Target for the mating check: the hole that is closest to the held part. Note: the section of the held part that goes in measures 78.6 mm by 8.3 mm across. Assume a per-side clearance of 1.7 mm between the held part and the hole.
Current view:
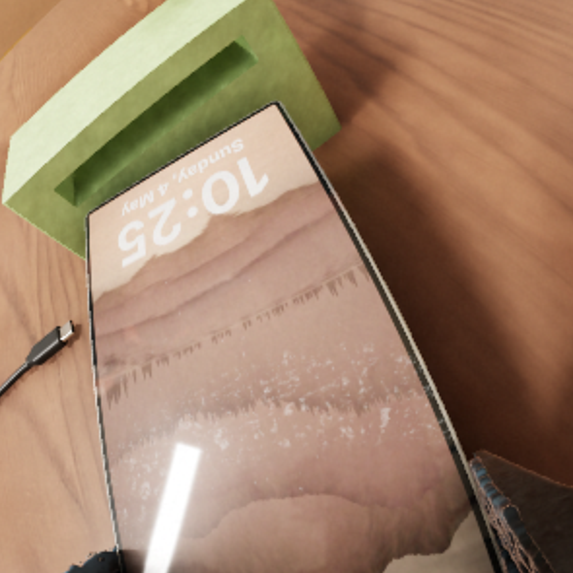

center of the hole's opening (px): (153, 124)
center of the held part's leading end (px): (182, 163)
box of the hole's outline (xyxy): [52, 34, 259, 208]
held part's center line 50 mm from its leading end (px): (212, 290)
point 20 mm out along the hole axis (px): (166, 154)
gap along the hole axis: 7.7 mm
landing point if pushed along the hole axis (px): (176, 151)
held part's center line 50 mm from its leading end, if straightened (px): (235, 269)

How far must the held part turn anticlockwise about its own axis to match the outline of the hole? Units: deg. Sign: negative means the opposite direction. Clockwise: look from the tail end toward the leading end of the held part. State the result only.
2.3

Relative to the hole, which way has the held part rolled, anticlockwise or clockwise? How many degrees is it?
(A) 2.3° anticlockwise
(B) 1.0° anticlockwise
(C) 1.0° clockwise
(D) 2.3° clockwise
D

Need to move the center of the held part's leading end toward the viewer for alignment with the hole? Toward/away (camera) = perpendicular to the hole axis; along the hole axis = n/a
yes

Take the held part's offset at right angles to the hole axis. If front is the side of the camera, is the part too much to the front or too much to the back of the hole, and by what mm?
Too much to the back, 13.9 mm.

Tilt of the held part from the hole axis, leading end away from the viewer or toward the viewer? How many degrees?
toward, 5.8°

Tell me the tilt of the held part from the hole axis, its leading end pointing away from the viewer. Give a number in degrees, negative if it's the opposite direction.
-5.8

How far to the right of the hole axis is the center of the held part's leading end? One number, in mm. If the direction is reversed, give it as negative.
3.1

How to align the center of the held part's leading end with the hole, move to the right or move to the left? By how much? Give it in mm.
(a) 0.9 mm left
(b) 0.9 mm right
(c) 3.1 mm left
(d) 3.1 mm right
c

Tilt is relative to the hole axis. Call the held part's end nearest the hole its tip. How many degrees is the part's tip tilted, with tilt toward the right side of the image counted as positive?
8.8°

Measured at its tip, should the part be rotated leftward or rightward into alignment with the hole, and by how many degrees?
Leftward, 8.8°
